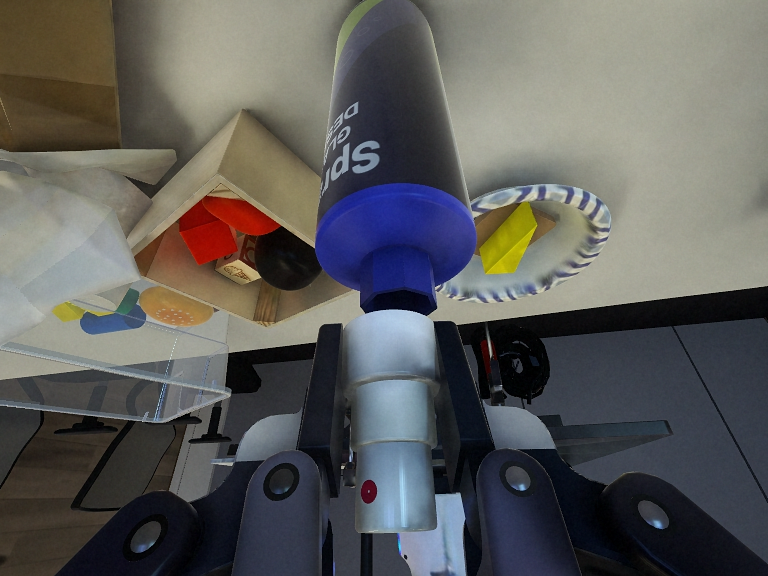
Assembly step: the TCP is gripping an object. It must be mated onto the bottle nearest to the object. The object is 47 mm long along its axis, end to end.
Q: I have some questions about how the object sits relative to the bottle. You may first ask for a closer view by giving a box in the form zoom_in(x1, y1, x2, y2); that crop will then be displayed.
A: zoom_in(270, 236, 610, 576)
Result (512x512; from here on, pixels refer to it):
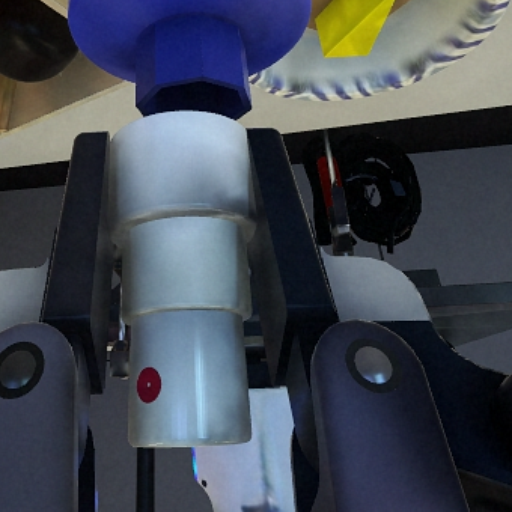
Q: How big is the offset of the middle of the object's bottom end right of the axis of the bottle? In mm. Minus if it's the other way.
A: -3.1
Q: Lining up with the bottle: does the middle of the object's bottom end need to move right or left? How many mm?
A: right, 3.1 mm
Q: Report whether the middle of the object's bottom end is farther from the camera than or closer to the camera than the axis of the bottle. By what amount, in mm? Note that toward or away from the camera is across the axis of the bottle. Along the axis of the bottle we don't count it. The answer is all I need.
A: farther, 6.0 mm
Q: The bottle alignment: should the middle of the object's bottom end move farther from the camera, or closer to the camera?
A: closer
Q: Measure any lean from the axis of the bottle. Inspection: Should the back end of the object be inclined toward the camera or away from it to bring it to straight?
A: The back end should be inclined 2° away from the camera.
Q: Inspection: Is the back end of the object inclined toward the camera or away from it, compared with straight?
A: The back end is inclined 2° toward the camera.
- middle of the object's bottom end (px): (180, 145)
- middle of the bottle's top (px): (194, 108)
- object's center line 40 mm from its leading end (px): (192, 386)
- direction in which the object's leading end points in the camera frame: [-0.03, -0.82, 0.57]
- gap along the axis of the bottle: 4.9 mm
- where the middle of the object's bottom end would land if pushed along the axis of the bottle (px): (179, 123)
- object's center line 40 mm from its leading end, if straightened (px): (188, 386)
